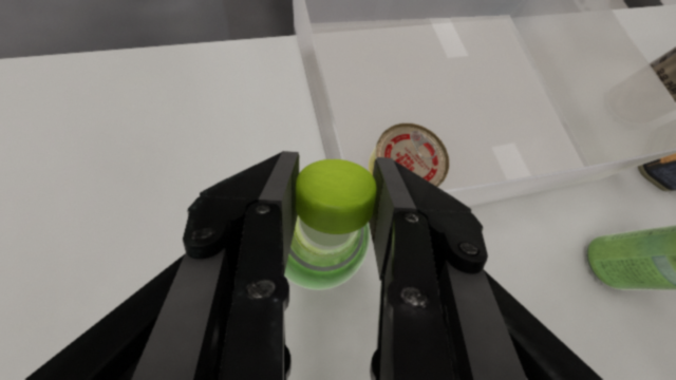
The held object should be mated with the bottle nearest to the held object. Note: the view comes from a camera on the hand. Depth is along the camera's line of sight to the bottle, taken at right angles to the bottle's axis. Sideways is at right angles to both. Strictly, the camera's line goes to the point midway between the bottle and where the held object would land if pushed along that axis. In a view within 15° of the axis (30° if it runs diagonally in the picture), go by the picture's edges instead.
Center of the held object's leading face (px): [334, 204]
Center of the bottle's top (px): [329, 216]
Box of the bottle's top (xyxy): [299, 187, 359, 246]
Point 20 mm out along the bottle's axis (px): [335, 202]
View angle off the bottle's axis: 14.7°
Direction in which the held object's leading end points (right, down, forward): [-0.07, 0.76, 0.64]
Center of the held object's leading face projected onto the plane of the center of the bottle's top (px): [331, 211]

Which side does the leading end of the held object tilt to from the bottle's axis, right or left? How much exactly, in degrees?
Right, 14.1°

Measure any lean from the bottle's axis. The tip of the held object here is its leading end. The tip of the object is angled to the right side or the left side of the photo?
It is angled to the right side.

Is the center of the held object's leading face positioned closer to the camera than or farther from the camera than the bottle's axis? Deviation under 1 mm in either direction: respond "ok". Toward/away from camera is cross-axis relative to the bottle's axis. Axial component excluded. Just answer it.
Farther

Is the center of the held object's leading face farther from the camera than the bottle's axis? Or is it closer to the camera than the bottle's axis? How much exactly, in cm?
Farther, 0.19 cm

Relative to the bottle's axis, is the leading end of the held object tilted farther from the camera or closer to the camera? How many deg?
Closer, 27.9°

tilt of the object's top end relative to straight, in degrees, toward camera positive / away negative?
-27.9°
